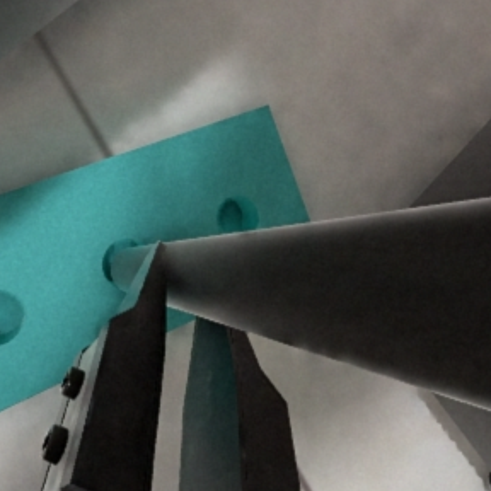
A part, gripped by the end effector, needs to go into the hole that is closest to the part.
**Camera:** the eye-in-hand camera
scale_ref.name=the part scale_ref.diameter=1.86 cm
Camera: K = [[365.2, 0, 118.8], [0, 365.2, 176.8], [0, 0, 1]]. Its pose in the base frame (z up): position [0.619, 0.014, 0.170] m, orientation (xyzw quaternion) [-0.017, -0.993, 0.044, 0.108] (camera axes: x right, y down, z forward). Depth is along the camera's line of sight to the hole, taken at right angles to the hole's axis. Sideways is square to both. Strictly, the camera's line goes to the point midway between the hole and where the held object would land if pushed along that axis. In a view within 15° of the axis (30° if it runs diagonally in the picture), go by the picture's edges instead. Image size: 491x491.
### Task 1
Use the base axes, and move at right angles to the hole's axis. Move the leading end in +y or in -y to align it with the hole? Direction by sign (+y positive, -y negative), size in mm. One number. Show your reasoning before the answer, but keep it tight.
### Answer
Move down in the image ≈ -1.0 mm, along [0.57, 0.82, 0.00]
Move away from the camera ≈ -0.9 mm, along [-0.82, 0.57, 0.00]
y: -1.0 × 0.82 + -0.9 × 0.57 = -1.3 mm
=> -1.3
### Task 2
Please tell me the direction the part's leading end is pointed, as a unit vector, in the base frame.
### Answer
[0.03, 0.13, -0.99]
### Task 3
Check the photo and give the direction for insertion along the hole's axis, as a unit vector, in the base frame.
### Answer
[0.00, 0.00, -1.00]
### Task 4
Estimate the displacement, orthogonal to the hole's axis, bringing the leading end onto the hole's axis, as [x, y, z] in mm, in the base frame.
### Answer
[0.2, -1.4, 0.0]
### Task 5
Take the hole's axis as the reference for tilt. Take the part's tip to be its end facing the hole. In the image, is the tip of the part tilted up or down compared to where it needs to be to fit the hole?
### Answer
down
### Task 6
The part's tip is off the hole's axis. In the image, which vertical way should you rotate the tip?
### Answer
Up
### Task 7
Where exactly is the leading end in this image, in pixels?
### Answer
(132, 270)
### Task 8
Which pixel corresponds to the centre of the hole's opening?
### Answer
(127, 263)
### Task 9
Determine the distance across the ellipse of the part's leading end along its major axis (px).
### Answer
46 px
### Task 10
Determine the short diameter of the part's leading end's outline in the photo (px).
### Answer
43 px
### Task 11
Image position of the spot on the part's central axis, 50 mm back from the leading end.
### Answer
(177, 273)
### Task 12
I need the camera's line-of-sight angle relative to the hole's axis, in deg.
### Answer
16°
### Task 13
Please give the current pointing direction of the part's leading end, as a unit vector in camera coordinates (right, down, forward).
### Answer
[-0.23, 0.22, 0.95]
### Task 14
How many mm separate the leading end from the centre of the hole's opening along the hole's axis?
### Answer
Can't tell exactly from this far: about 3 to 20 mm. A closer look would settle it.
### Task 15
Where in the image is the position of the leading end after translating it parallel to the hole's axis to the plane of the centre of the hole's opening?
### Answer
(127, 267)
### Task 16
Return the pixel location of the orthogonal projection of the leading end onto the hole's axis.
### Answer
(131, 266)
